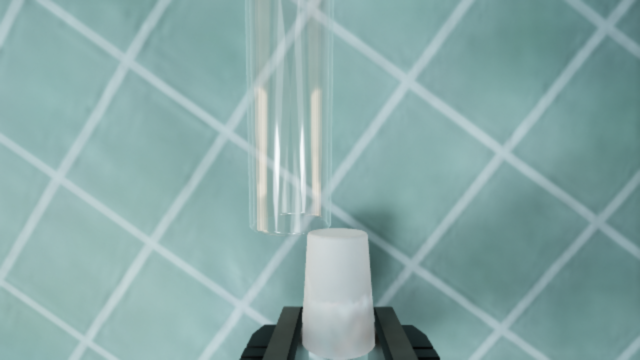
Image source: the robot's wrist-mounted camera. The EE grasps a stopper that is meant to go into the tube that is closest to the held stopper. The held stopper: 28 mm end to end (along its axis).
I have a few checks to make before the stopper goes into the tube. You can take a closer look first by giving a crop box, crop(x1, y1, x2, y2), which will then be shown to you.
crop(170, 80, 450, 360)
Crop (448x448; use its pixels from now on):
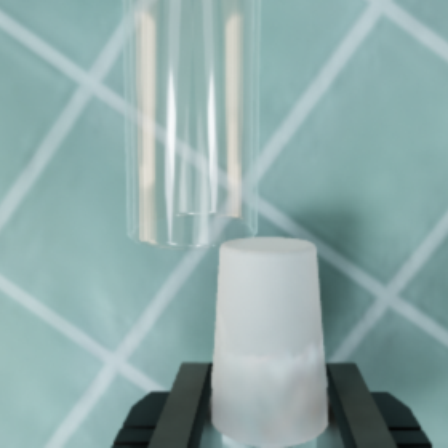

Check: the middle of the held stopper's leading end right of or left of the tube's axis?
right

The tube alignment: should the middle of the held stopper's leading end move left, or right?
left

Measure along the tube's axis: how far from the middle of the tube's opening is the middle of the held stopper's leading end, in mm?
3.3 mm

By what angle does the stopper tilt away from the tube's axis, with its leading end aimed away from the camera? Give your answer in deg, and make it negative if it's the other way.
+8

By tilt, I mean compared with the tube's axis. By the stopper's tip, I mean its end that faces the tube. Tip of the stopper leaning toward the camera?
No

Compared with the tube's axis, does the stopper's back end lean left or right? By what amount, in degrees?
right, 1°

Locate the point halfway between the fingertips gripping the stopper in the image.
[269, 436]

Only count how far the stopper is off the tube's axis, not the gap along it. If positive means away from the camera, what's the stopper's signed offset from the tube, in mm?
+4.7 mm

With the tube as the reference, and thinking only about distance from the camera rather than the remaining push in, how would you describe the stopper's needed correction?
Closer to the camera

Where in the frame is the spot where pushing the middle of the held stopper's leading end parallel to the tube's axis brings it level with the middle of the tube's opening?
[268, 223]

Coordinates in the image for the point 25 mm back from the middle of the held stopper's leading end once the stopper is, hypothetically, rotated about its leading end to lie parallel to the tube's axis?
[265, 384]

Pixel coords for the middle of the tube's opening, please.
[193, 231]

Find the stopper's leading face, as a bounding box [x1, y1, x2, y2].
[219, 236, 316, 251]

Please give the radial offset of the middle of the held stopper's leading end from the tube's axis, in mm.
12.8 mm
